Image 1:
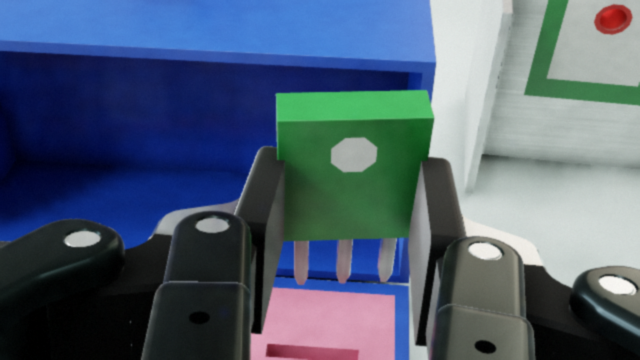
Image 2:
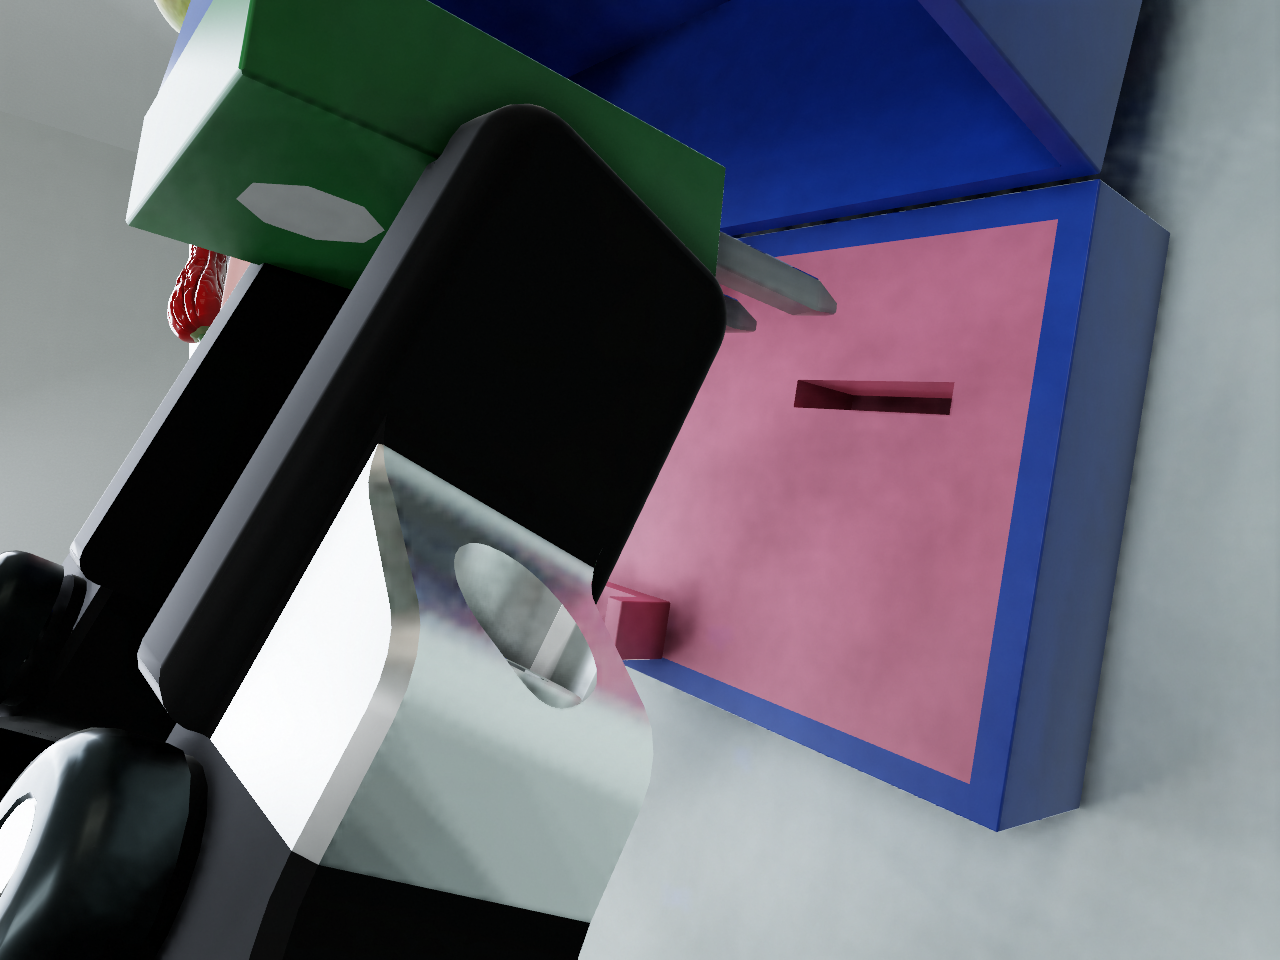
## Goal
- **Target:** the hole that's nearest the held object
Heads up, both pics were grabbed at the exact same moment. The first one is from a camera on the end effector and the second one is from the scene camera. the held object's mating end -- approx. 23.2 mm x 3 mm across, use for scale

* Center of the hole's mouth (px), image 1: (312, 353)
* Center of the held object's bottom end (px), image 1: (342, 282)
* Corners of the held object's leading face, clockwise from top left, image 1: (297, 280), (386, 277), (387, 283), (297, 286)
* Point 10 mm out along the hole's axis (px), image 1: (312, 332)
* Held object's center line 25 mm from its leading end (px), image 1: (347, 209)
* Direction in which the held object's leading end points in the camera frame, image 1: [-0.02, 0.72, 0.69]
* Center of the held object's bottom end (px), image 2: (752, 326)
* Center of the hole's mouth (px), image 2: (867, 395)
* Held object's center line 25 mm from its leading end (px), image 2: (555, 247)
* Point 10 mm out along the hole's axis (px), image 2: (818, 382)
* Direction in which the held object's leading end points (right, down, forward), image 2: [0.76, 0.16, 0.64]
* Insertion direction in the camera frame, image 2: [0.77, 0.11, 0.63]
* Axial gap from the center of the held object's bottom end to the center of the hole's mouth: 30 mm
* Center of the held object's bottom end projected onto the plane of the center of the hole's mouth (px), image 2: (916, 379)
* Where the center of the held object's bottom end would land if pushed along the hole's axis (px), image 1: (339, 347)
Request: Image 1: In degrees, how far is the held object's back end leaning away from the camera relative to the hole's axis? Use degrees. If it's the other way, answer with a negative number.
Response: 3
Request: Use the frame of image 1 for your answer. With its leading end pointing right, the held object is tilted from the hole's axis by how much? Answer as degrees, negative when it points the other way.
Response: -1
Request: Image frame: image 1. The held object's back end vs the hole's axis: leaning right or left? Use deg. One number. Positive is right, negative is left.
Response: 1
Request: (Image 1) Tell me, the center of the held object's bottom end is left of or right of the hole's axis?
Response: Right
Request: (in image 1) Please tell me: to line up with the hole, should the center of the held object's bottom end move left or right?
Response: Left
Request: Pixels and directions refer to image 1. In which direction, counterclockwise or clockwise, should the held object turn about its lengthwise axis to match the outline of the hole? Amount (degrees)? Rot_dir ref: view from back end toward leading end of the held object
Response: 8 deg clockwise
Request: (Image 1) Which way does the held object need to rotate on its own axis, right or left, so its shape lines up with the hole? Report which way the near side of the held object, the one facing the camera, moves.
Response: Left
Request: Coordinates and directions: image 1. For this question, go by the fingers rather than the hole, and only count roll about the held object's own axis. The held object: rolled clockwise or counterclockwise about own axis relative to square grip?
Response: Counterclockwise
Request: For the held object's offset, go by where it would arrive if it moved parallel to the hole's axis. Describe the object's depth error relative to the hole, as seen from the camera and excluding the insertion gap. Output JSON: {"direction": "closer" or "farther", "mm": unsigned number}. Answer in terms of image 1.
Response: {"direction": "farther", "mm": 2}
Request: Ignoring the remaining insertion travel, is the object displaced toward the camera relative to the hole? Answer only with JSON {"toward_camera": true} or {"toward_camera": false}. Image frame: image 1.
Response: {"toward_camera": false}
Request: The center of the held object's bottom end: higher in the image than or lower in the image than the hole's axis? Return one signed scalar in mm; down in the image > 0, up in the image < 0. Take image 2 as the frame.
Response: -4
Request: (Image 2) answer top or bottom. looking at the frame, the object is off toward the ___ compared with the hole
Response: top
